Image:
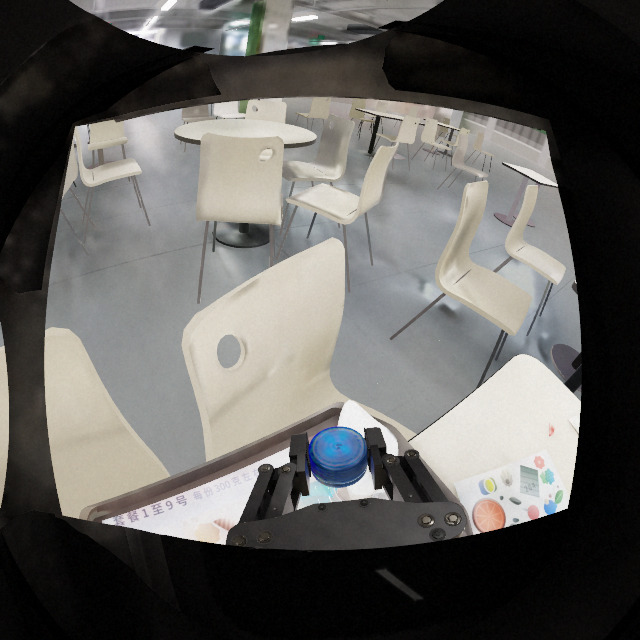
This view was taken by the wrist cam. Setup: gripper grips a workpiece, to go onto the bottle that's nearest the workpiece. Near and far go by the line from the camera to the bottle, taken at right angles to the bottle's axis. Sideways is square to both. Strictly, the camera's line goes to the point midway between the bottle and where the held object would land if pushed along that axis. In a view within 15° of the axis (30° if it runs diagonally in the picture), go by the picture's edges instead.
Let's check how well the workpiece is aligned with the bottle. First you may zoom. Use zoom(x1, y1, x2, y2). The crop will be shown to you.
zoom(230, 390, 410, 570)
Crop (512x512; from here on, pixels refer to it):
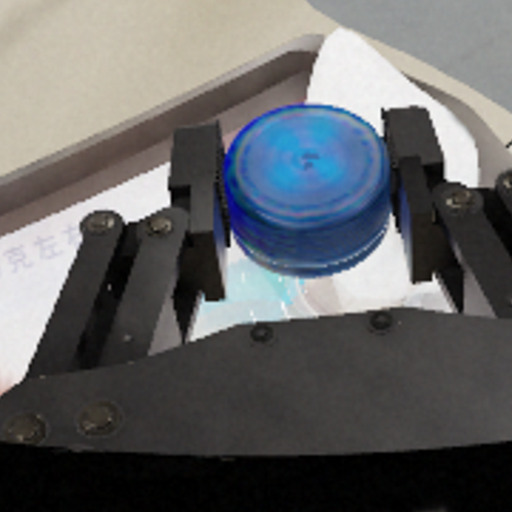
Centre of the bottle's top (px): (374, 249)
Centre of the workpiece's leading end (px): (309, 214)
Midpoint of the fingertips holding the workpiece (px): (303, 140)
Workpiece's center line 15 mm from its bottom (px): (306, 166)
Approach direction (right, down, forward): [-0.16, 0.73, 0.67]
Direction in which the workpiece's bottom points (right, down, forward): [0.08, 0.88, 0.47]
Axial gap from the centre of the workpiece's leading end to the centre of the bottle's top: 13.8 mm
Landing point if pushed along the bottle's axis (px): (295, 238)
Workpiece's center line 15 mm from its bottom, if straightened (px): (327, 183)
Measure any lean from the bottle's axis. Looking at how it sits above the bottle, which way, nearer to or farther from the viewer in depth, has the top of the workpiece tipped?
Away from the viewer
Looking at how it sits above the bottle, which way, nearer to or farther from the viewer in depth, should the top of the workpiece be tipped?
Toward the viewer
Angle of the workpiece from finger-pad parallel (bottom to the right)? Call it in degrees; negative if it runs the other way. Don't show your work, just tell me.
-0.1
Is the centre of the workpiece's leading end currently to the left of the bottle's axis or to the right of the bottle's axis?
Left
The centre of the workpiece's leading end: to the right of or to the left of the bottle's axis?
Left
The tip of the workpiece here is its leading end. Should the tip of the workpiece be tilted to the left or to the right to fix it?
The tip should be tilted to the left.
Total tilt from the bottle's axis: 20.1 degrees
